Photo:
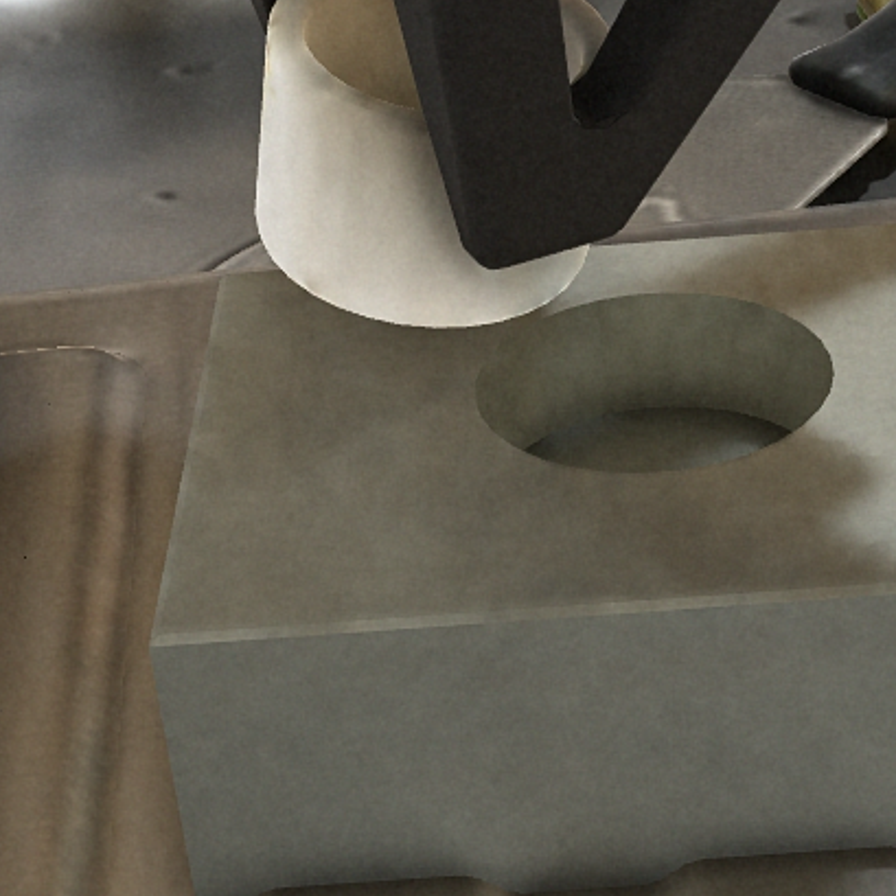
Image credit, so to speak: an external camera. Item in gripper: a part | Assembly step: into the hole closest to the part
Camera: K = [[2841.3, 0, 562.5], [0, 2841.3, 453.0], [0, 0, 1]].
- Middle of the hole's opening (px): [653, 377]
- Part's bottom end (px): [422, 230]
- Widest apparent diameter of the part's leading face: 335 px
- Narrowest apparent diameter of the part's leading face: 191 px
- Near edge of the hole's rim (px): [668, 471]
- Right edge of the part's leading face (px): [588, 241]
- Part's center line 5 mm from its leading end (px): [427, 183]
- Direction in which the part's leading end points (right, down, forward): [-0.12, 0.77, 0.63]
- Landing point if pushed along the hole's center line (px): [435, 343]
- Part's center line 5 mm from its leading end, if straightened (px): [416, 179]

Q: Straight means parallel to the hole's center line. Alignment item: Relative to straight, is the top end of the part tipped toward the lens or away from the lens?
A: The top end is tipped 9° toward the lens.

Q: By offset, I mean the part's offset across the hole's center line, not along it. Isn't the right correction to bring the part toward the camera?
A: Yes
